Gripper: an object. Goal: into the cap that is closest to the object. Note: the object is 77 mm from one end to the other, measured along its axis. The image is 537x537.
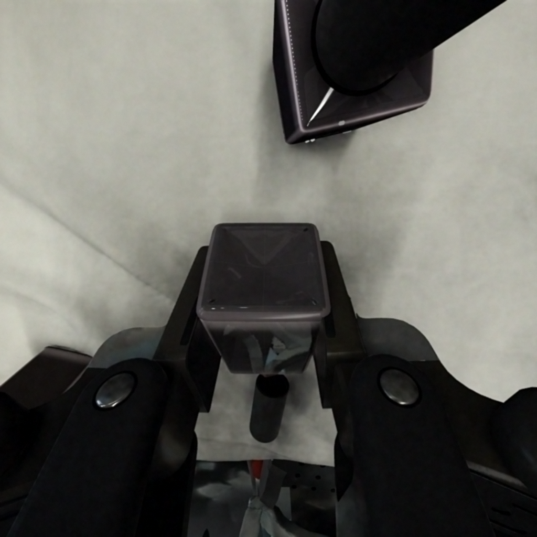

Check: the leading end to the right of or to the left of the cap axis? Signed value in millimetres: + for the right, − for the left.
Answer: -4
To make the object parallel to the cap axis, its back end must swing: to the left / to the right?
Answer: Right
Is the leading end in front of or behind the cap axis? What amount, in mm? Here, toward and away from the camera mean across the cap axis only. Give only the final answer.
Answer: In front, 1 mm
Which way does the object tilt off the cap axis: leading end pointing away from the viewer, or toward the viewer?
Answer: Away
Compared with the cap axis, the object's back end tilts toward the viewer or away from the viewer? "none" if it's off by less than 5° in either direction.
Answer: Toward
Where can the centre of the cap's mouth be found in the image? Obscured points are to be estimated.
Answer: (272, 383)
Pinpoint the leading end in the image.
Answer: (268, 363)
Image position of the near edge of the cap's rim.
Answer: (270, 395)
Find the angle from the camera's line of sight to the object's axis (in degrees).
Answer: 16°
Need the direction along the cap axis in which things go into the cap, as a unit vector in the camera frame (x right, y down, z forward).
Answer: [-0.13, 0.90, 0.41]
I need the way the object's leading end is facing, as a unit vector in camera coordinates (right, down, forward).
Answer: [0.01, 0.60, 0.80]
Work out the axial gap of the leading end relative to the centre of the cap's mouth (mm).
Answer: 13 mm
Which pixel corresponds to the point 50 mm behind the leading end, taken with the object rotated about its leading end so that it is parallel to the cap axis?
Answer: (284, 268)
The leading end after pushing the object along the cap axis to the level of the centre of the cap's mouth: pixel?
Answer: (264, 382)
